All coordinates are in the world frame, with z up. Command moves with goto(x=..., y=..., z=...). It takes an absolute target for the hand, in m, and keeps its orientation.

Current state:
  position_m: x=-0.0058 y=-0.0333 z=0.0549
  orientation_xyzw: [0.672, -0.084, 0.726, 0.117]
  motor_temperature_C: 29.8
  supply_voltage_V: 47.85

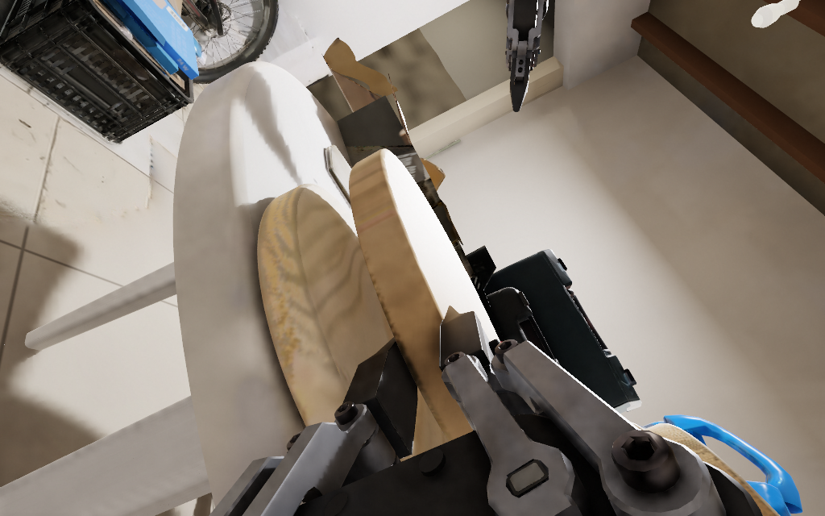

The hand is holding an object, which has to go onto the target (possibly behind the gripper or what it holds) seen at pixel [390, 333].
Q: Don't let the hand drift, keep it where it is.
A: goto(x=-0.0058, y=-0.0333, z=0.0549)
